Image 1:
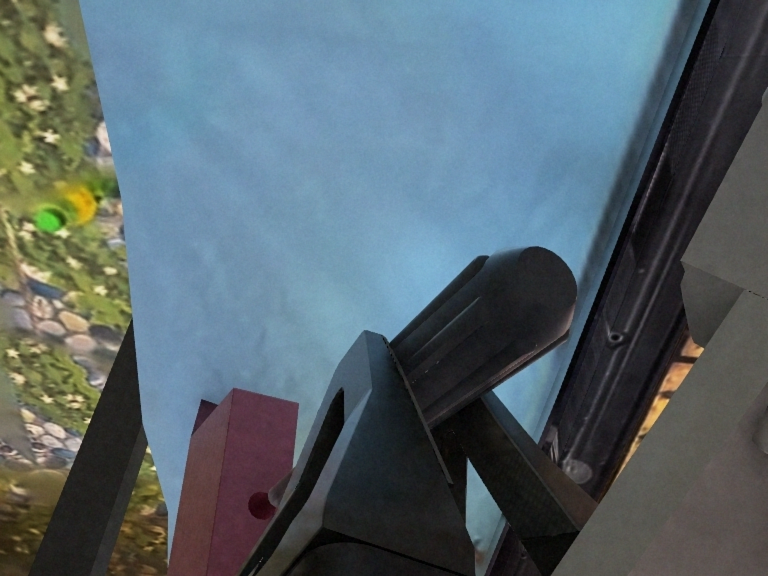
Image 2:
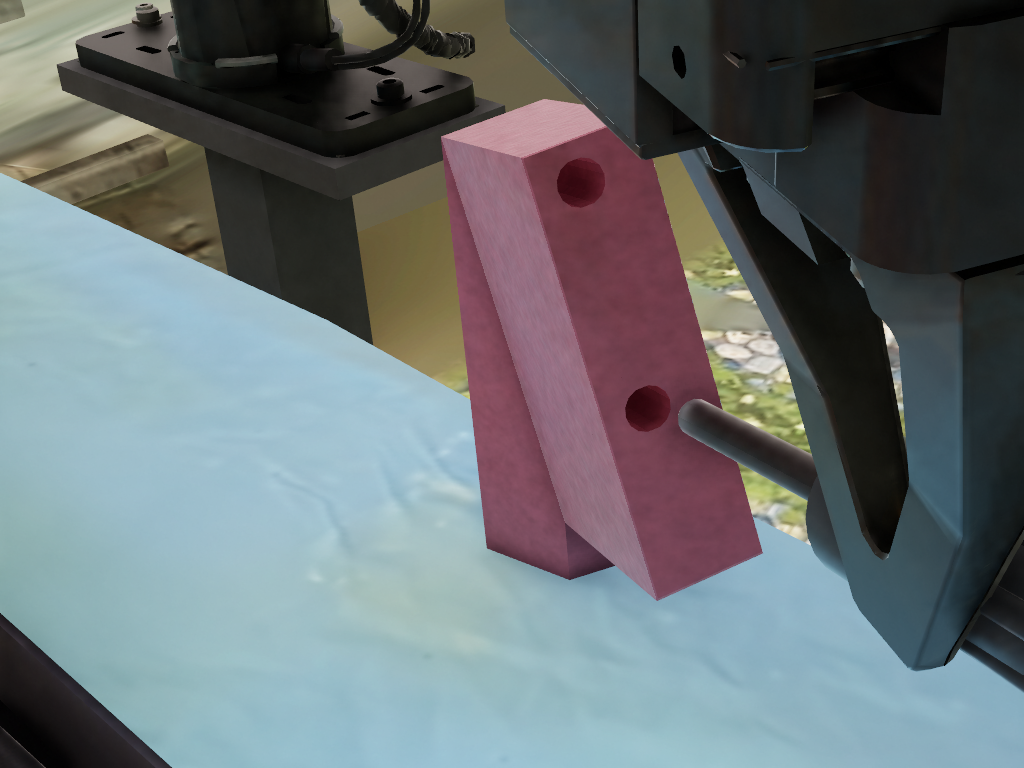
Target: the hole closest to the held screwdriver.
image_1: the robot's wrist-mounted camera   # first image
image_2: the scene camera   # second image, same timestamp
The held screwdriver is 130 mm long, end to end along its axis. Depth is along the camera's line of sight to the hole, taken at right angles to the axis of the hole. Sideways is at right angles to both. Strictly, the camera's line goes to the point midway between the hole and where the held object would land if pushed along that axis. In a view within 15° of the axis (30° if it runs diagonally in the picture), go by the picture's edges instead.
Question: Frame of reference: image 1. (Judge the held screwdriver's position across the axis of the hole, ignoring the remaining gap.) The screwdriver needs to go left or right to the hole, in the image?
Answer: Right
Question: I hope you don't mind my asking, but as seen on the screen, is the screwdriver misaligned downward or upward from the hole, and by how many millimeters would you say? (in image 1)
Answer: Downward, 2 mm
